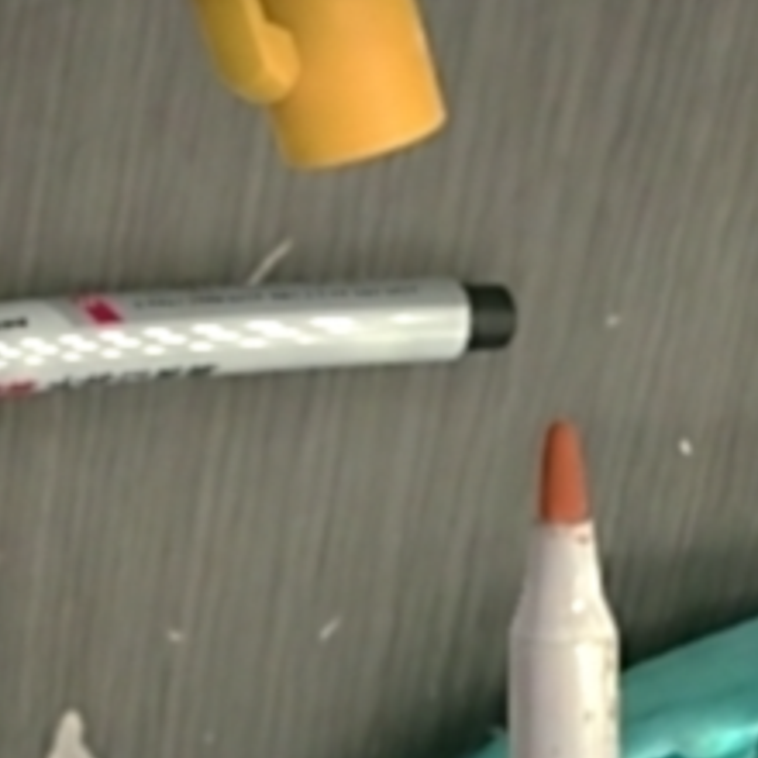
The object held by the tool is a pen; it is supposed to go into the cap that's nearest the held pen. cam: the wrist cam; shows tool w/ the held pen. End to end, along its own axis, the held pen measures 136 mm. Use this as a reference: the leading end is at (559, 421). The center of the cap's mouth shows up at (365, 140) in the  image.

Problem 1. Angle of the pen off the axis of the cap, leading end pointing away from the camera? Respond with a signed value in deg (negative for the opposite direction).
+15.0
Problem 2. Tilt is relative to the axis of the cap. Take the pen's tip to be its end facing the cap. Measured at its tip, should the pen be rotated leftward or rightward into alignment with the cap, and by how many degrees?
Leftward, 13.3°
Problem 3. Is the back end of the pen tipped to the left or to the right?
left
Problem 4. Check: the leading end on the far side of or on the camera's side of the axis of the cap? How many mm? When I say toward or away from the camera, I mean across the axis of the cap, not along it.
3.1 mm to the far side
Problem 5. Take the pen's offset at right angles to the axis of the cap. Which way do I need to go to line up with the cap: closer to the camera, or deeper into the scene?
Closer to the camera.
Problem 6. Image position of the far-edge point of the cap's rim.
(363, 127)
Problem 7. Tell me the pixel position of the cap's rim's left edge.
(297, 159)
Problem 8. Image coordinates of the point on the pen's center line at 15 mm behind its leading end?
(562, 618)
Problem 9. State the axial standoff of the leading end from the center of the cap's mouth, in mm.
24.6
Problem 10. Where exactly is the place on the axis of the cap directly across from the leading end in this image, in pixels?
(459, 463)
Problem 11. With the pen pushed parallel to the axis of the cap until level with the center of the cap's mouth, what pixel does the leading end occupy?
(476, 101)
